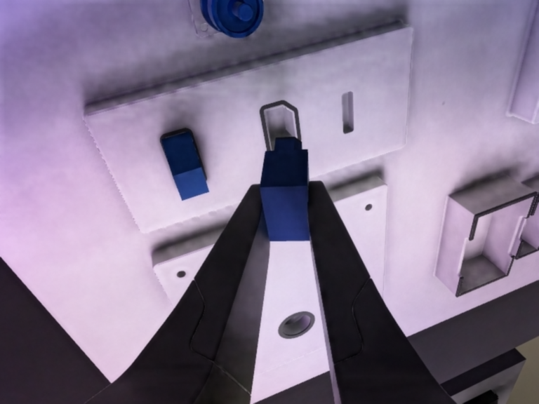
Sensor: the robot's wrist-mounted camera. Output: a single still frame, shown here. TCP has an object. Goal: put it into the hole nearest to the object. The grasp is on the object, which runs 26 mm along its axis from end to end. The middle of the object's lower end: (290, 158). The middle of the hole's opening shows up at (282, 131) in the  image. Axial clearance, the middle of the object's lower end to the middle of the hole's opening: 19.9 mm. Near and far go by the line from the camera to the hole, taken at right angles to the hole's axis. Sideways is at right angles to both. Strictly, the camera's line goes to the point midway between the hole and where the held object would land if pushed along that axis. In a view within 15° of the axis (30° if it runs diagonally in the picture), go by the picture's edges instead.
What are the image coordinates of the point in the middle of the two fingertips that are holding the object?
(284, 193)
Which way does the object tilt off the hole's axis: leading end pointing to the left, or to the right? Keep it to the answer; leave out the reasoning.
Right
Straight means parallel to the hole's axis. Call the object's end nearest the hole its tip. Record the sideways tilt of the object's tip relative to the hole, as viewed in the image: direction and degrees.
Right, 24.1°
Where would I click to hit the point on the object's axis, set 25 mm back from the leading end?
(286, 213)
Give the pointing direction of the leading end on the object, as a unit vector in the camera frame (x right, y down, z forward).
[0.08, -0.69, 0.72]
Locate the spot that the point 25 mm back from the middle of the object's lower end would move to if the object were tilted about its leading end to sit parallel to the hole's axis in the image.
(324, 198)
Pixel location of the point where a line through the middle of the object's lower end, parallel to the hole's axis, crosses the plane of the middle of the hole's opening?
(270, 135)
